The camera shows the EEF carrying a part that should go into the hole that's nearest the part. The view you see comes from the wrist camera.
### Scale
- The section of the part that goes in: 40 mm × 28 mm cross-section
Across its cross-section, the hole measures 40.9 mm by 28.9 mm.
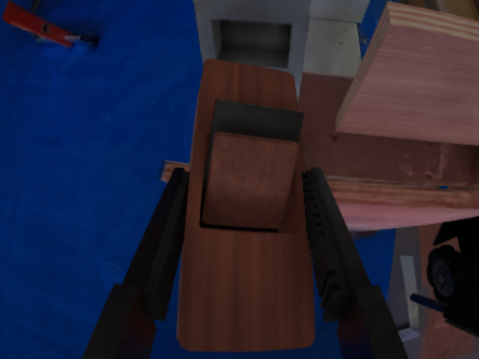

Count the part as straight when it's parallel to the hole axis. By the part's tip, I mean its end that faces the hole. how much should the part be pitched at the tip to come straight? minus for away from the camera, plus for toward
-3°
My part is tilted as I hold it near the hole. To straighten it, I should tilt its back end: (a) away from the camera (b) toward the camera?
b
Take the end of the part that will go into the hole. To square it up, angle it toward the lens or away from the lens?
Away from the lens
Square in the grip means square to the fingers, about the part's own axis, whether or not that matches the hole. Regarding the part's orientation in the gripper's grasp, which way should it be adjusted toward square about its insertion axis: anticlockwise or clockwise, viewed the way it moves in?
Anticlockwise
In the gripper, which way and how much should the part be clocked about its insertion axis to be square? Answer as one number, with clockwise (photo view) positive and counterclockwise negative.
-14°
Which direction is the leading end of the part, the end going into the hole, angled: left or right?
left
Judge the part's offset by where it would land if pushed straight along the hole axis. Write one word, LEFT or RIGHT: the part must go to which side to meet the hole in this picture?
LEFT
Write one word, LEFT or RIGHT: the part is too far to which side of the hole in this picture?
RIGHT
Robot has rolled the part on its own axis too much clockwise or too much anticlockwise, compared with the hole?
clockwise
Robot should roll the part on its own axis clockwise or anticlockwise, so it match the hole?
anticlockwise
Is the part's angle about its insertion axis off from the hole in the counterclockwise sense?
No.
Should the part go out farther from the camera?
No
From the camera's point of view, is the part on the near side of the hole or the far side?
The far side.
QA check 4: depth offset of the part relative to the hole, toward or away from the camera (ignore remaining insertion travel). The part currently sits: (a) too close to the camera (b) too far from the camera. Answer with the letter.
b
